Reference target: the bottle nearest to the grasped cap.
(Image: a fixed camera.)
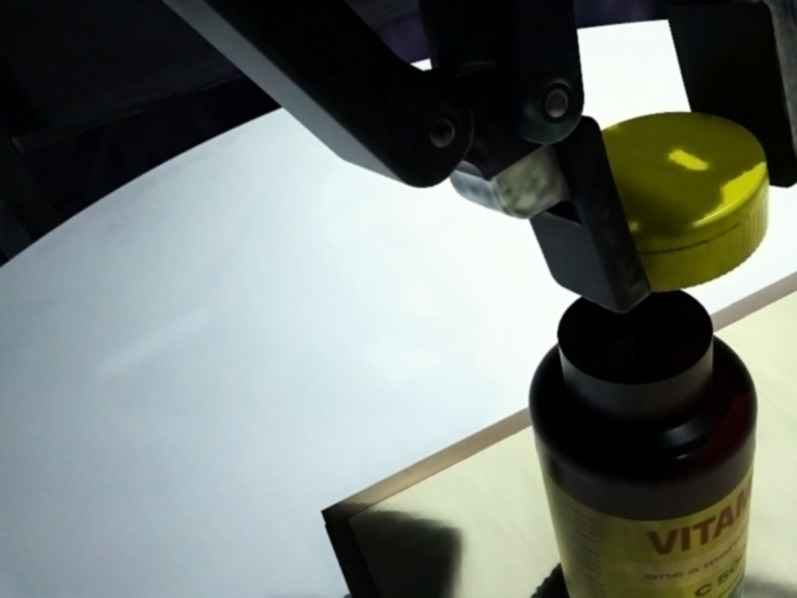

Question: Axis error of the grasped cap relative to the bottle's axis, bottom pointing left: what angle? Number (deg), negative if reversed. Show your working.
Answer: Bottom at (660,223)
10 mm back along its center line: (656,185)
If it were straight, that would be at (659,182)
The difference has a component of 3.1 px left
At about 5.36 px/mm, that's 3.1 / 5.36 = 0.6 mm
Its top leans asin(0.6 / 10) = 3° that way, so its bottom points right
So: -3

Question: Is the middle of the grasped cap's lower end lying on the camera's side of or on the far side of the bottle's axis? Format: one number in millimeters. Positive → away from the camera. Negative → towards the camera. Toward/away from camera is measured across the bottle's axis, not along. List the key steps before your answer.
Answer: Bottom at (660,223), bottle at (632,328)
Gap along the axis ≈ 19.5 mm
Pushed straight on, it lands at (663,293)
Its miss has a component of 33.6 px away from the camera
Scale that way ≈ 3.09 px/mm
Offset = 33.6 / 3.09 = 10.9 mm
So: 10.9

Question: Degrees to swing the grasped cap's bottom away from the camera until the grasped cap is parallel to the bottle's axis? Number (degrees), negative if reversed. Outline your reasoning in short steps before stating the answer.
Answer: Bottom at (660,223)
10 mm back along its center line: (656,185)
If it were straight, that would be at (659,182)
The difference has a component of 2.1 px towards the camera
At about 2.8 px/mm, that's 2.1 / 2.8 = 0.8 mm
Its top leans asin(0.8 / 10) = 5° that way, so its bottom points away from the camera
So: -5

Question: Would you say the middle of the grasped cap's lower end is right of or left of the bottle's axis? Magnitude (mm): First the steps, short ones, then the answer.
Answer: Bottom at (660,223), bottle at (632,328)
Gap along the axis ≈ 19.5 mm
Pushed straight on, it lands at (663,293)
Its miss has a component of 32.9 px right
Scale that way ≈ 4.8 px/mm
Offset = 32.9 / 4.8 = 6.9 mm
So: 6.9 mm right
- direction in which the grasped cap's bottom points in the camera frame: [0.32, 0.69, 0.65]
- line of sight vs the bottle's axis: 46°
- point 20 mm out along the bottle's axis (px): (627,256)
